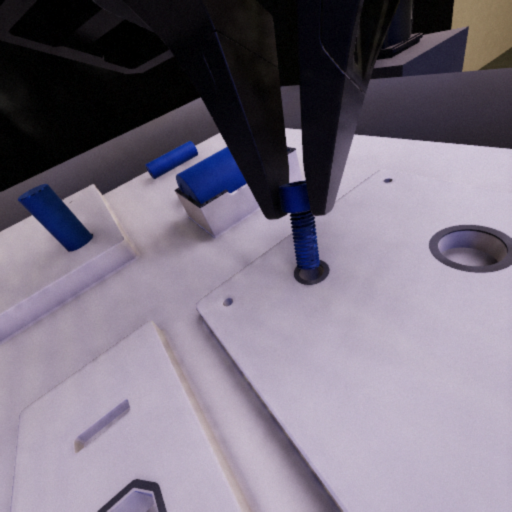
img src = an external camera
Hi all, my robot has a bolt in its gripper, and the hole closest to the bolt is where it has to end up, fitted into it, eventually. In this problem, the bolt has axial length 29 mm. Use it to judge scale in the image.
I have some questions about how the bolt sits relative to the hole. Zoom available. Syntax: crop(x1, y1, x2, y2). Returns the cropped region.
crop(220, 160, 370, 310)
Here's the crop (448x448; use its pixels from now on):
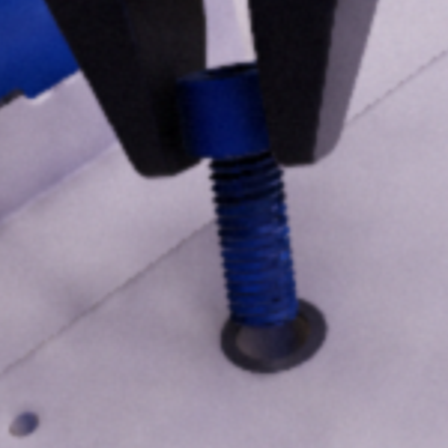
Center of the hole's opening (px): (272, 332)
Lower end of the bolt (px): (264, 315)
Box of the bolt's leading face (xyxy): [229, 302, 298, 329]
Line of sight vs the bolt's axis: 67°
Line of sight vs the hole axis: 45°
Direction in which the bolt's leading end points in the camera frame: [0.18, 0.93, 0.33]
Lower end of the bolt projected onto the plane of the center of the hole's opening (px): (268, 332)
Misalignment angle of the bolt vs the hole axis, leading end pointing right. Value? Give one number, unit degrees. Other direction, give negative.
-6
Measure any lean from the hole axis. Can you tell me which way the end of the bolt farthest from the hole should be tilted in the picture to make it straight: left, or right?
Left
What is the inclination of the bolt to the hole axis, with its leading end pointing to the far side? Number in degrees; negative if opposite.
-21
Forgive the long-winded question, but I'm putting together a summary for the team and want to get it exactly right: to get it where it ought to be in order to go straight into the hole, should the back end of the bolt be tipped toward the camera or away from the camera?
Toward
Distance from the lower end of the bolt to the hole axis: 0.5 mm
